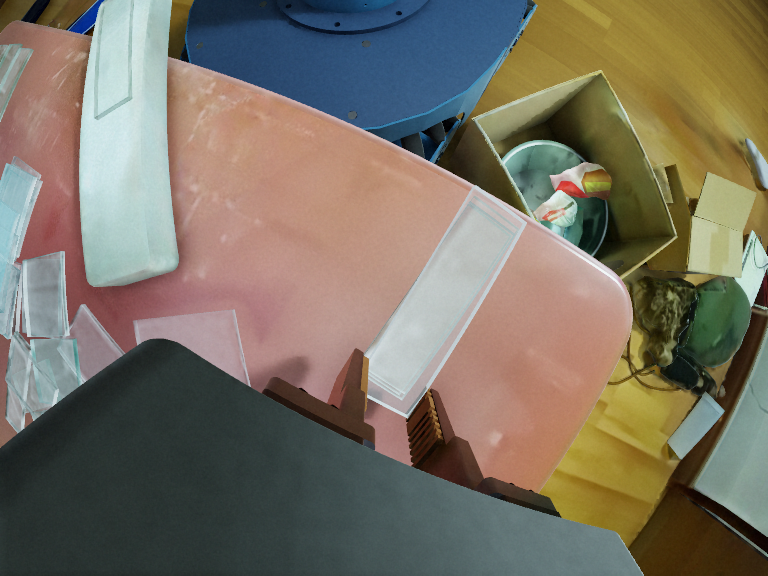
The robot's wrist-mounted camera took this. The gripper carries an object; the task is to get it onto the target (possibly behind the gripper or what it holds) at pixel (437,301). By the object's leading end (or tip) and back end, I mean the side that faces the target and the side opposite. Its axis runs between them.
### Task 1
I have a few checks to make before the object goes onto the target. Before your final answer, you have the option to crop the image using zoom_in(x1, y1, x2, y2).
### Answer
zoom_in(220, 160, 550, 490)
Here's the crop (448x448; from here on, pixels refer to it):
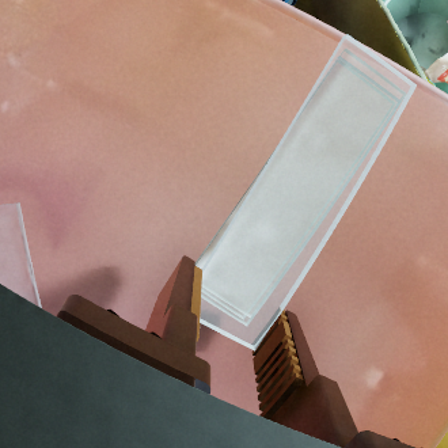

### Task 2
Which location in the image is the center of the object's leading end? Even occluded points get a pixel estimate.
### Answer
[300, 194]

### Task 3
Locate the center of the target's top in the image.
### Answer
[294, 192]

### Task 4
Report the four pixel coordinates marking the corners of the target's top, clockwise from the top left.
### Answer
[339, 53], [402, 101], [247, 328], [180, 285]

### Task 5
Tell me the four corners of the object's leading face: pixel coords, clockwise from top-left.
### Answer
[342, 36], [411, 86], [253, 345], [178, 306]

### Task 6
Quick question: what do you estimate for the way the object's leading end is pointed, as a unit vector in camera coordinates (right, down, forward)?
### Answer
[-0.11, -0.09, 0.99]

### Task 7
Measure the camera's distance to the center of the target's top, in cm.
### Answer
15.8 cm

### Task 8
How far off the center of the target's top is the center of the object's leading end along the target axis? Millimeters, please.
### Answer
Unclear when looking along the axis: about 2 to 19 mm. A side view would settle it.

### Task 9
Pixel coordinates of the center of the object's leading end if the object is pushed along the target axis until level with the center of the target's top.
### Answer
[294, 191]

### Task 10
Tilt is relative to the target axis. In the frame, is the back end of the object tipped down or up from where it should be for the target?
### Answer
down

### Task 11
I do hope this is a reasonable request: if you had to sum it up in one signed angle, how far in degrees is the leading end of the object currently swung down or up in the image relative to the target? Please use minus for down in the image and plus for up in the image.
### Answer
+3°

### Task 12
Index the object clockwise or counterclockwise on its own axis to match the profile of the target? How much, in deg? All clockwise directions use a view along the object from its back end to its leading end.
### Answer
3° clockwise

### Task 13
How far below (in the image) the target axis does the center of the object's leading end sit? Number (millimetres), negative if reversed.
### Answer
-0.3
